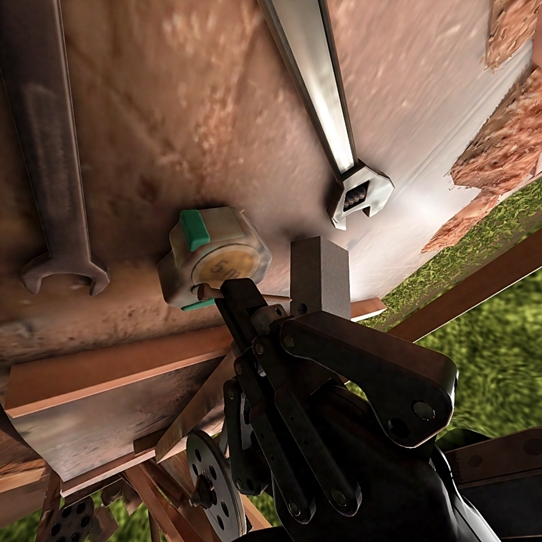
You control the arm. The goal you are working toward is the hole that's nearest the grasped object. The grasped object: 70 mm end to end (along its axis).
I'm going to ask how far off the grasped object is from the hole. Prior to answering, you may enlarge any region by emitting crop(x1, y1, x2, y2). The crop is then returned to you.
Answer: crop(240, 260, 340, 360)
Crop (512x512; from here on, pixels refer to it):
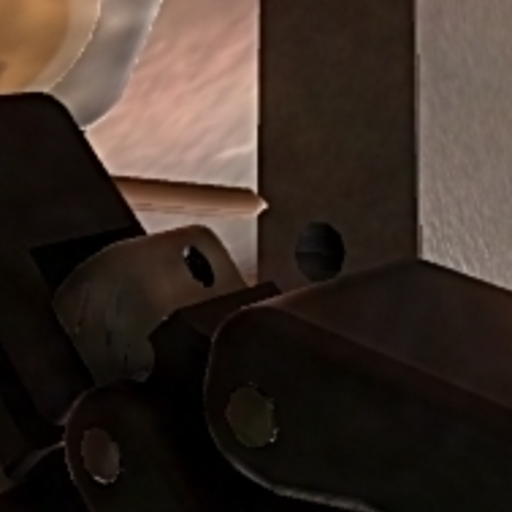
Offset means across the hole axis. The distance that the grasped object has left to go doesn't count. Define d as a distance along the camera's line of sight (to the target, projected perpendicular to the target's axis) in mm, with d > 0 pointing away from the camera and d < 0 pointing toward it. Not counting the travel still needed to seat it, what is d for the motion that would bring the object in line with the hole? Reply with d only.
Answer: 3
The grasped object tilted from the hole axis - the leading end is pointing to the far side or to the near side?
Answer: Near side
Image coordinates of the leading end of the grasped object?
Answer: [268, 205]
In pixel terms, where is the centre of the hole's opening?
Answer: [319, 252]
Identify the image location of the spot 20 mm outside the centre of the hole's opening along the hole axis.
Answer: [246, 248]
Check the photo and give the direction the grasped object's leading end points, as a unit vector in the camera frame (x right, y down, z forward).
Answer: [0.77, 0.14, 0.62]
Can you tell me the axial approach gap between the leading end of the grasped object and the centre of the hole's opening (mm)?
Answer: 19 mm
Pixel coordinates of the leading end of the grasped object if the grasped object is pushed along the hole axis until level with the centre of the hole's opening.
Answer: [337, 212]
